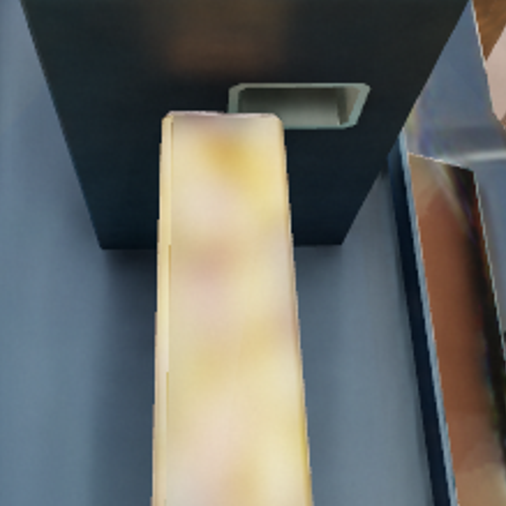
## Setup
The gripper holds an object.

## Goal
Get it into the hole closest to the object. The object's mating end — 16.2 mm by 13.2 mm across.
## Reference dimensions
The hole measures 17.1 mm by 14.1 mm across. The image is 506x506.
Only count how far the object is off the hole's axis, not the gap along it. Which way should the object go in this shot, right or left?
It should go right.

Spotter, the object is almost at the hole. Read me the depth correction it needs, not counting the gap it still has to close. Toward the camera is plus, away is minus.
-8.7 mm

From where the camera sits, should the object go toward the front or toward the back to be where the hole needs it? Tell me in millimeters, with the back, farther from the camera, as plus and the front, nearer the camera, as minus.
+8.7 mm

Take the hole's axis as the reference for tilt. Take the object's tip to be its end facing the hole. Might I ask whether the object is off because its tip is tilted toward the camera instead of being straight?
No

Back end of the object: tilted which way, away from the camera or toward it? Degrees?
Toward the camera, 6.5°

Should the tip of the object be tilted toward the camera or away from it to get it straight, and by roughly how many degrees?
Toward the camera, 6.5°
